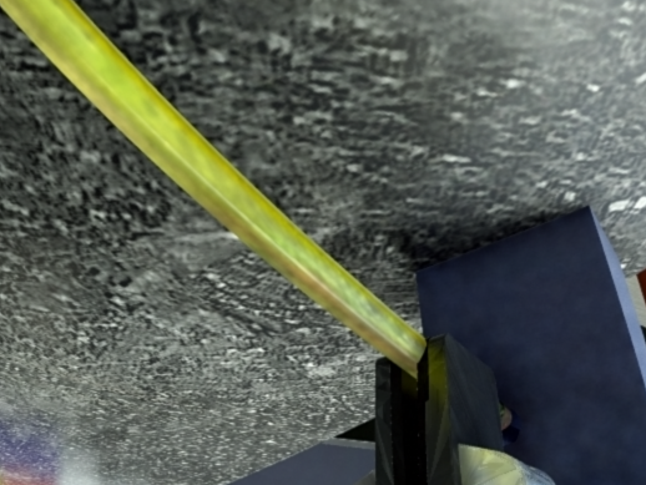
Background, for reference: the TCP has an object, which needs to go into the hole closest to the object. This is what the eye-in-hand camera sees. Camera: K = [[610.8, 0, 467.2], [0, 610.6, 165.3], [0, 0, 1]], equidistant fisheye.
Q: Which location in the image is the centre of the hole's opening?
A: [502, 426]
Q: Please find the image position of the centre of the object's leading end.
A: [501, 419]
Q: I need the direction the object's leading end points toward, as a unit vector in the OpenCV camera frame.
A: [0.49, 0.64, 0.59]
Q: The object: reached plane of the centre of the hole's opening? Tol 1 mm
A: no
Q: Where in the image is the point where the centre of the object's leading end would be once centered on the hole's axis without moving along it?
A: [496, 423]
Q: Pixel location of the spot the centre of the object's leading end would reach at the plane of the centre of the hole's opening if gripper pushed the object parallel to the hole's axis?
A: [507, 422]
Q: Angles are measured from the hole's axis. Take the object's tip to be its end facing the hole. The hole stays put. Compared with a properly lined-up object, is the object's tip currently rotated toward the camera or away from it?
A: The tip is rotated 9.2° toward the camera.
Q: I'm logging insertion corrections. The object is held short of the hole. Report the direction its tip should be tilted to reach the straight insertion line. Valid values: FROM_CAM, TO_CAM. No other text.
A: FROM_CAM
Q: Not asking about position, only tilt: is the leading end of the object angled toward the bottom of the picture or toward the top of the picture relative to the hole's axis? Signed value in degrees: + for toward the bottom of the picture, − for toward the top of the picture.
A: 6.4
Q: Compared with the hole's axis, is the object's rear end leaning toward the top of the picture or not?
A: yes
